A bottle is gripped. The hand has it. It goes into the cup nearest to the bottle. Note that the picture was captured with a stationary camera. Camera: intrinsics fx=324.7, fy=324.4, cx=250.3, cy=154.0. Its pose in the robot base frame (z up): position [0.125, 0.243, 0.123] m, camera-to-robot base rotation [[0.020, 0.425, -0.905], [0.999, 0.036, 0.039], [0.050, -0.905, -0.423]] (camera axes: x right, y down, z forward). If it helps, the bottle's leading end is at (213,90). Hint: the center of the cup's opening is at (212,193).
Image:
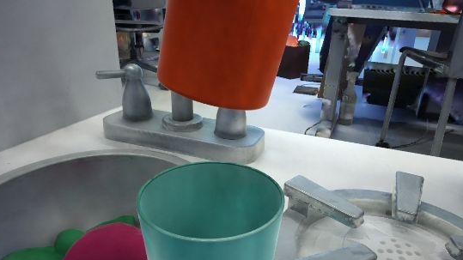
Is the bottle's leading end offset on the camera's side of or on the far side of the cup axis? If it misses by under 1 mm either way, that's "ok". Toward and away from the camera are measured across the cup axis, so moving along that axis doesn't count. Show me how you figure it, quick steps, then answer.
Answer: Lower end at (213,90), cup at (212,193)
Gap along the axis ≈ 32.2 mm
Pushed straight in, it lands at (213,183)
Its miss has a component of 9.9 px away from the camera
Scale that way ≈ 1.55 px/mm
Offset = 9.9 / 1.55 = 6.4 mm
Answer: Far side
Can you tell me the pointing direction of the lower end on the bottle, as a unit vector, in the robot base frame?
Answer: [0.01, -0.22, -0.98]
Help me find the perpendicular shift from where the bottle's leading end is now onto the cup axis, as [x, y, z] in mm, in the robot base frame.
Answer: [6.4, 0.3, 0.0]
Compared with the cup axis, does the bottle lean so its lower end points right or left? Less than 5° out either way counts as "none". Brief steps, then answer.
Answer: Lower end at (213,90)
20 mm back along its center line: (229,21)
If it were straight, that would be at (213,19)
The difference has a component of 15.7 px right
At about 3.64 px/mm, that's 15.7 / 3.64 = 4.3 mm
Its top leans asin(4.3 / 20) = 12° that way, so its lower end points left
Answer: Left
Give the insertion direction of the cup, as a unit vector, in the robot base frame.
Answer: [0.00, 0.00, -1.00]
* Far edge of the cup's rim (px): (212,162)
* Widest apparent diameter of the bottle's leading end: 114 px
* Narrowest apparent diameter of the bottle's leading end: 29 px
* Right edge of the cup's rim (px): (280,192)
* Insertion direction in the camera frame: [-0.05, 0.90, 0.42]
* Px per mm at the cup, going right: 3.1
